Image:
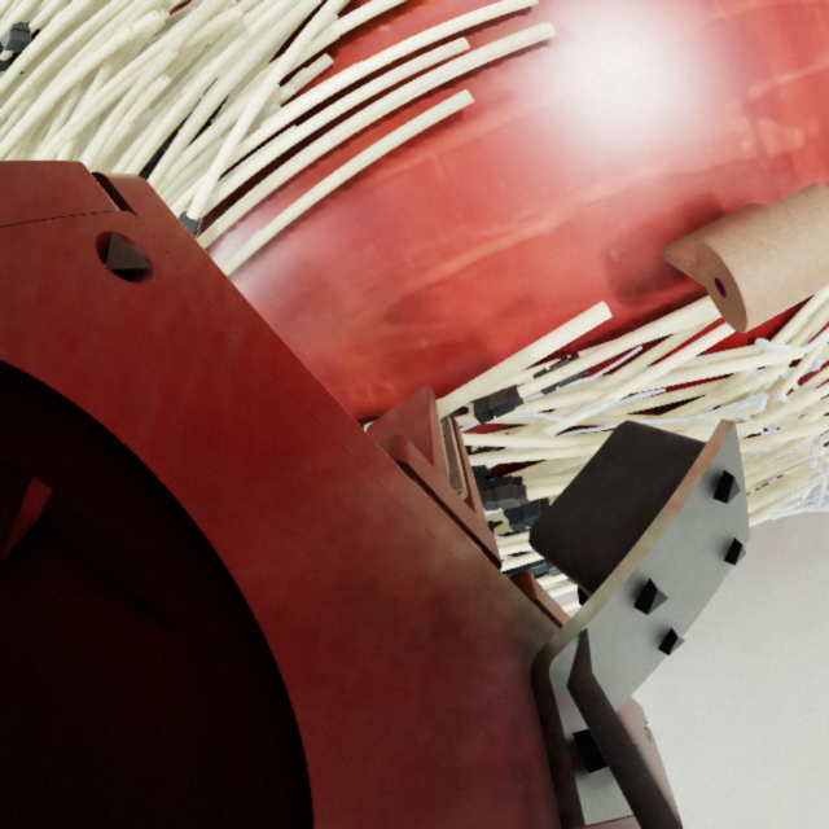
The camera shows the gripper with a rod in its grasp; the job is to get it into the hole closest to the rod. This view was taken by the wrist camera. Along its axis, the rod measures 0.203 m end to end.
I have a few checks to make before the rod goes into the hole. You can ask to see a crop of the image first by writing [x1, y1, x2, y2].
[510, 150, 760, 400]
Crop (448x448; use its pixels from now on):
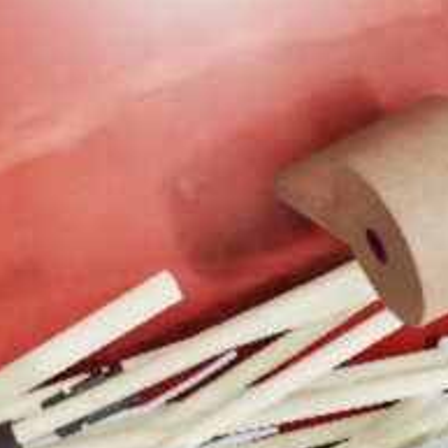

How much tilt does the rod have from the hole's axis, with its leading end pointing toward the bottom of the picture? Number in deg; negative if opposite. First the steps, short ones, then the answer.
Leading end at (173,284)
20 mm back along its center line: (68,347)
If it were straight, that would be at (65,341)
The difference has a component of 7.9 px toward the bottom of the picture
At about 6.29 px/mm, that's 7.9 / 6.29 = 1.3 mm
Its tail end leans asin(1.3 / 20) = 4° that way, so its leading end points toward the top of the picture
So: -4

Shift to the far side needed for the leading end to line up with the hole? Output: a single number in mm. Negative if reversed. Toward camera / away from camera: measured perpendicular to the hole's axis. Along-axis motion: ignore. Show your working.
Leading end at (173,284), hole at (376,246)
Gap along the axis ≈ 35.1 mm
Pushed straight in, it lands at (355,189)
Its miss has a component of 7.3 px to the near side
Scale that way ≈ 1.88 px/mm
Offset = 7.3 / 1.88 = 3.9 mm
So: +3.9

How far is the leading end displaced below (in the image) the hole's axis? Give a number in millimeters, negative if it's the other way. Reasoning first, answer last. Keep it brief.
Leading end at (173,284), hole at (376,246)
Gap along the axis ≈ 35.1 mm
Pushed straight in, it lands at (355,189)
Its miss has a component of 60.3 px toward the top of the picture
Scale that way ≈ 6.37 px/mm
Offset = 60.3 / 6.37 = 9.5 mm
So: -9.5
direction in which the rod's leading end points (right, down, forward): [0.80, -0.48, -0.36]
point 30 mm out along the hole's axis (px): (226,324)
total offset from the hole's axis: 10.2 mm
